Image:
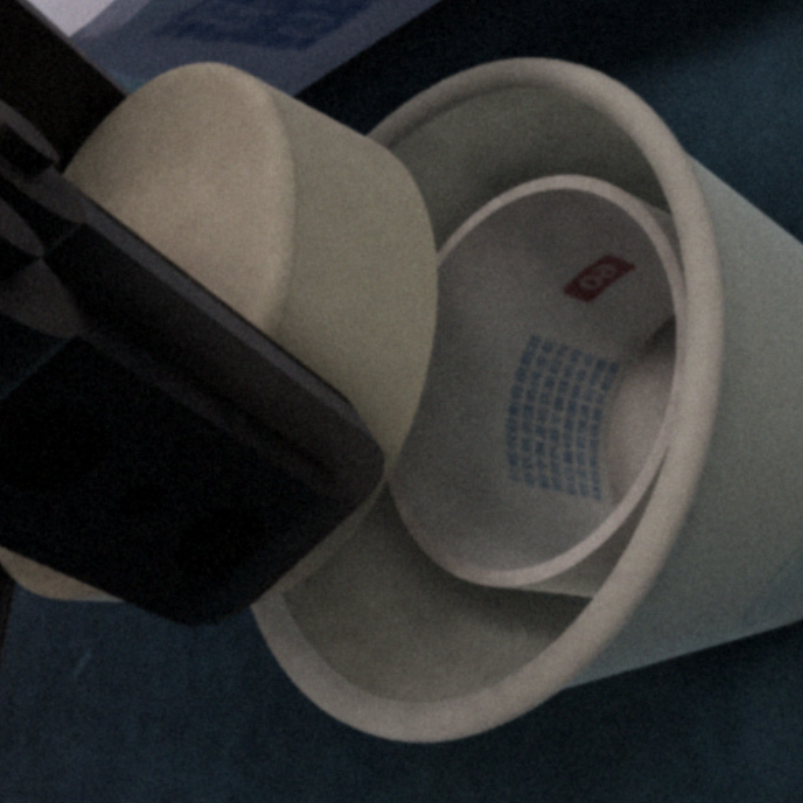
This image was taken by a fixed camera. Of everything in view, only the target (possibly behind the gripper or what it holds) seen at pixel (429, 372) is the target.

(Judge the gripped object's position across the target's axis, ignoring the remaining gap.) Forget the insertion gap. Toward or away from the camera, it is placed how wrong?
Too far away from the camera

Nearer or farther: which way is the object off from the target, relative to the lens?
Farther

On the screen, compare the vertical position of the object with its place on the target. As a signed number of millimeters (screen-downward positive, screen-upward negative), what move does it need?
-3 mm

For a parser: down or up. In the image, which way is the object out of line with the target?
down
